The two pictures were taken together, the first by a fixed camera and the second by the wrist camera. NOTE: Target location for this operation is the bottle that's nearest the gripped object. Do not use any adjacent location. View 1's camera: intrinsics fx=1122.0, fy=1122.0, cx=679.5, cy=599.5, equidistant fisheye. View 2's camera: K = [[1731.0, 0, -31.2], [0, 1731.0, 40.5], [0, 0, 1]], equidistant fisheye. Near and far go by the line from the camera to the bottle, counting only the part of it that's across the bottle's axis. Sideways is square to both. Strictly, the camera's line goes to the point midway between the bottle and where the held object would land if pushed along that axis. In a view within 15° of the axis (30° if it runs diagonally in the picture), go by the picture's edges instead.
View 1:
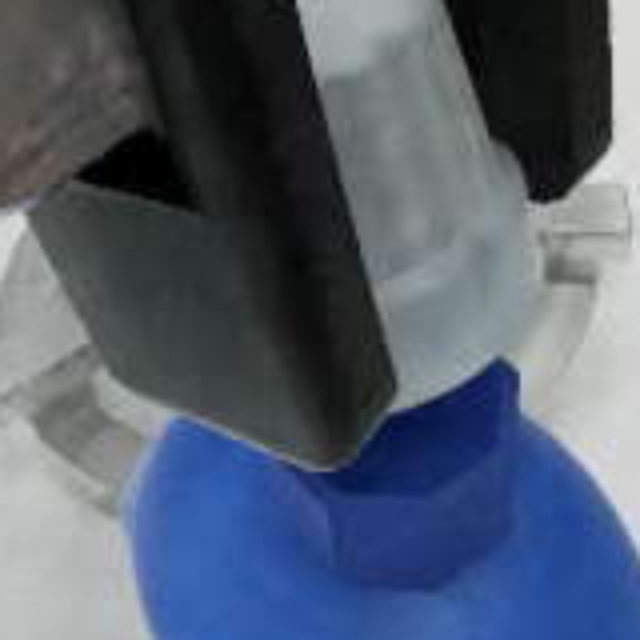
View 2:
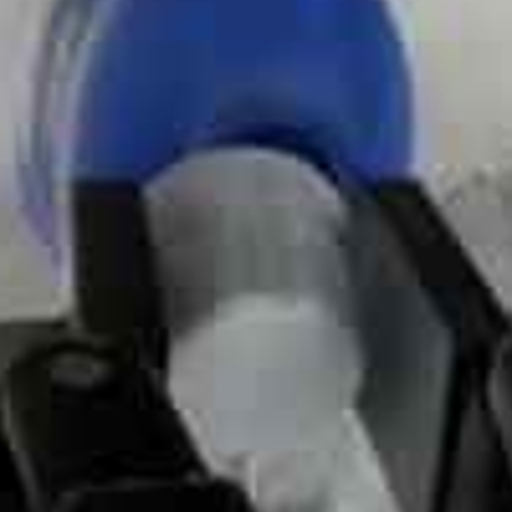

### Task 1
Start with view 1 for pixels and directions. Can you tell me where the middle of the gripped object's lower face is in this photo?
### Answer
(381, 307)
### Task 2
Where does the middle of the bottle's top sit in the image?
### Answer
(395, 405)
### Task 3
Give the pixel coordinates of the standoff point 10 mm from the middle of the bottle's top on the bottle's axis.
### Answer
(392, 311)
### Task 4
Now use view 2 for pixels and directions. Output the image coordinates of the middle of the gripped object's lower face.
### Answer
(233, 249)
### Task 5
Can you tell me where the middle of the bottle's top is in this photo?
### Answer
(276, 200)
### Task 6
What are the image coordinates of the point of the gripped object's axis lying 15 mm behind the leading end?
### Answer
(252, 329)
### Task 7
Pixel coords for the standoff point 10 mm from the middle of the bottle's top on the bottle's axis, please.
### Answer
(291, 222)
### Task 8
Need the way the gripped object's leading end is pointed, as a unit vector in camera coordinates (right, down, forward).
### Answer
[0.01, -0.41, 0.91]
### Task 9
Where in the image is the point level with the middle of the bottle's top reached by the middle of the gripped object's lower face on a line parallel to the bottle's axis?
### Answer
(229, 241)
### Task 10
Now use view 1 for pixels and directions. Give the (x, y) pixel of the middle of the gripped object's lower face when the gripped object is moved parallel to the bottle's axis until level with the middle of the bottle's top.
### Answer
(382, 338)
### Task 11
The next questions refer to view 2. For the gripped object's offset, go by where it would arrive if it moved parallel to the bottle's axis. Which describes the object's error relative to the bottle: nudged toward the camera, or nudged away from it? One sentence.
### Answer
It's nudged away from the camera.
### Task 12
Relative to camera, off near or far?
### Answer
Far
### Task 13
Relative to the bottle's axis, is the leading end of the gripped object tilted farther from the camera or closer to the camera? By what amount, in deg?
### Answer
15.1° closer
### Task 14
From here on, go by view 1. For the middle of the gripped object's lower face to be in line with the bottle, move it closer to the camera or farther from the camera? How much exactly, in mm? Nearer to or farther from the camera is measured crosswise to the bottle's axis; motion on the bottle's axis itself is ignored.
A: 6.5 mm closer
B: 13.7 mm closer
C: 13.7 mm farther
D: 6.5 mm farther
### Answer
A
